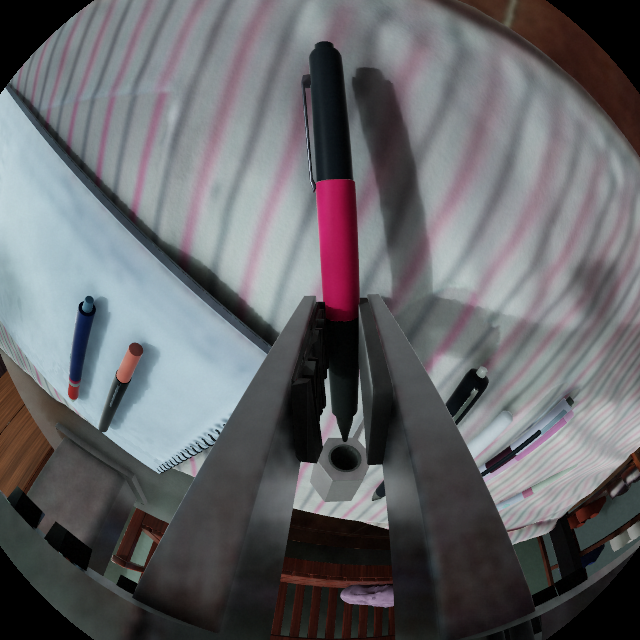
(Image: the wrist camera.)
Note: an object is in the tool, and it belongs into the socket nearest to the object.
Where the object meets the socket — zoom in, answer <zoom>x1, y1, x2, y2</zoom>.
<zoom>290, 380, 410, 500</zoom>
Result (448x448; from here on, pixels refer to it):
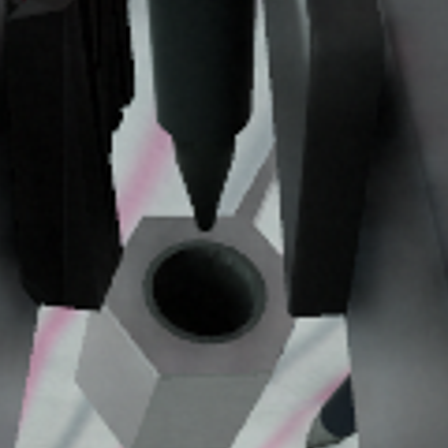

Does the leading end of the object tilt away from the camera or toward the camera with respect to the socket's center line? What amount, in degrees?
Toward, 5°

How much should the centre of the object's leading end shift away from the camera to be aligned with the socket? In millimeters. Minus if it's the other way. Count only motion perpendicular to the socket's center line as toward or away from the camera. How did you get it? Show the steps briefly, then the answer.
Leading end at (205, 224), socket at (205, 290)
Gap along the axis ≈ 2.1 mm
Pushed straight in, it lands at (202, 235)
Its miss has a component of 52.0 px away from the camera
Scale that way ≈ 7.65 px/mm
Offset = 52.0 / 7.65 = 6.8 mm
Answer: -6.8

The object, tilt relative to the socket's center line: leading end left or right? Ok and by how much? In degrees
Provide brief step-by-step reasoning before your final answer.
Leading end at (205, 224)
20 mm back along its center line: (203, 82)
If it were straight, that would be at (244, 104)
The difference has a component of 46.2 px left
At about 10.63 px/mm, that's 46.2 / 10.63 = 4.3 mm
Its back end leans asin(4.3 / 20) = 12° that way, so its leading end points right
Answer: Right, 12°

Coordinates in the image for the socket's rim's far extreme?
(219, 249)

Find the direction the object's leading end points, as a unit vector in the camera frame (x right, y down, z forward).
[0.06, 0.93, 0.36]

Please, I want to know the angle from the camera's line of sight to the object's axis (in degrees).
43°
